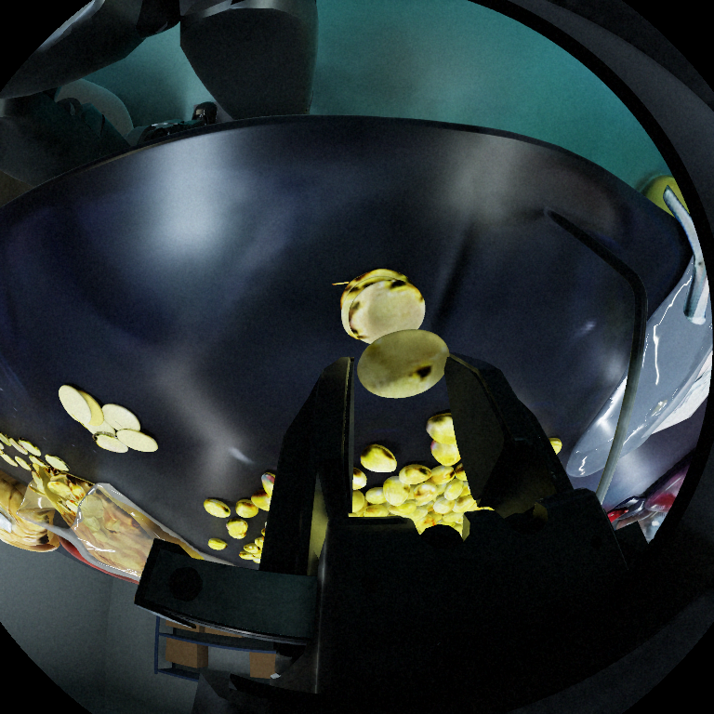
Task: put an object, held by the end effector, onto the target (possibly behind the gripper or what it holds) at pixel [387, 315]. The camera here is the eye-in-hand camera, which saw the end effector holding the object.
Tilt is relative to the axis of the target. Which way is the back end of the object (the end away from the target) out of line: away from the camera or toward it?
Away from the camera

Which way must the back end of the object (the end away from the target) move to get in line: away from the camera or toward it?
Toward it
